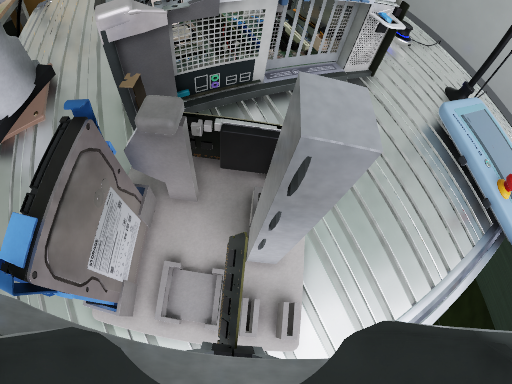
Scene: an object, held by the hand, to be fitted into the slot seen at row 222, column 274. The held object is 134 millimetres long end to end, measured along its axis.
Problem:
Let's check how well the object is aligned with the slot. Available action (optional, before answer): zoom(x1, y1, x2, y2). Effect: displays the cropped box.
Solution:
zoom(150, 170, 360, 380)
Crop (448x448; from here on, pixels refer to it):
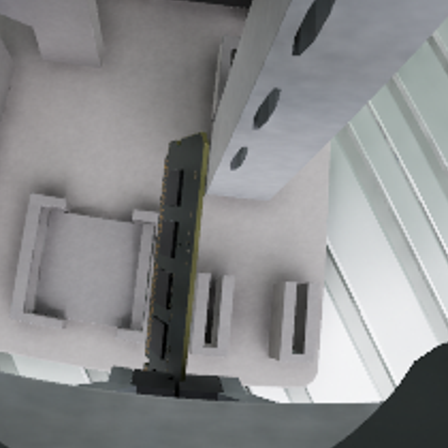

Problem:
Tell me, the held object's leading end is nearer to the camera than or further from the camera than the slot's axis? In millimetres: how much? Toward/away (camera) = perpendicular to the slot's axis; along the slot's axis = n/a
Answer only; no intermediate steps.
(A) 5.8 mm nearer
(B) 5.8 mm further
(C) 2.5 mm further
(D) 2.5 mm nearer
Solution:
A

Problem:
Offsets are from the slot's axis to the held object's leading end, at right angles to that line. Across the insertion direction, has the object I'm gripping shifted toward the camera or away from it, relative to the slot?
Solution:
It has shifted toward the camera.

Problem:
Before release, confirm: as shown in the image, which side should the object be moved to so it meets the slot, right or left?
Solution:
Right

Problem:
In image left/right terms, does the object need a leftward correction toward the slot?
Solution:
No

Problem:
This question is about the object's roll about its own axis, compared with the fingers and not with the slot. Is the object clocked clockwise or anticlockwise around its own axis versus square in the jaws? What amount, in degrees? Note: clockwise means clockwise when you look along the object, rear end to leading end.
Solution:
Clockwise, 16.2°

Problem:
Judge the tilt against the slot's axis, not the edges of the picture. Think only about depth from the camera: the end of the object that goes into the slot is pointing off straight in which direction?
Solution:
Toward the camera
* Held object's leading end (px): (186, 137)
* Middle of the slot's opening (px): (265, 111)
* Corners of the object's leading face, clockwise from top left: (169, 141), (203, 131), (208, 132), (173, 142)
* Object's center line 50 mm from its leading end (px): (166, 332)
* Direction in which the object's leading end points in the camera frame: [0.10, -0.95, 0.30]
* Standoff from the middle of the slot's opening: 11.3 mm
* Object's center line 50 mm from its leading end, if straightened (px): (164, 336)
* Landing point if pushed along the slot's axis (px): (191, 96)
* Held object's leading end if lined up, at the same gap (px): (262, 151)
